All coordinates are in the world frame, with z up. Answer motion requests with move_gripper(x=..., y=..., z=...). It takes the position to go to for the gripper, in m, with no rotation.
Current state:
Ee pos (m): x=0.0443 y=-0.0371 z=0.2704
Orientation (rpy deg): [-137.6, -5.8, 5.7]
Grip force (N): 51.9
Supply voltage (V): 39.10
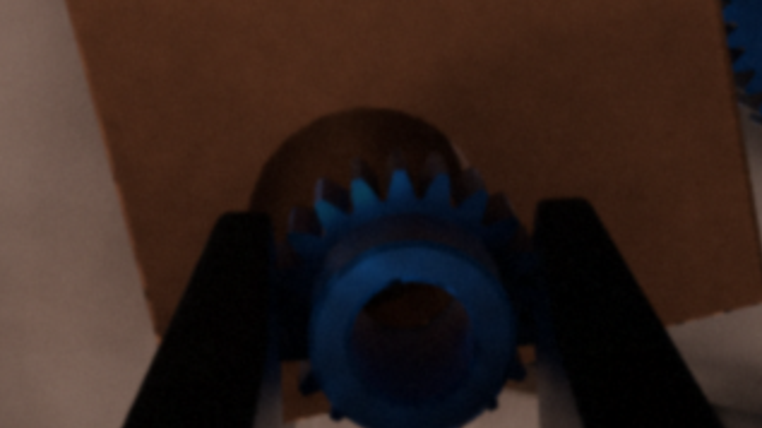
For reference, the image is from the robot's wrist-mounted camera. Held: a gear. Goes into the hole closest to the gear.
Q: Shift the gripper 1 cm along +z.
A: move_gripper(x=0.0443, y=-0.0371, z=0.2804)
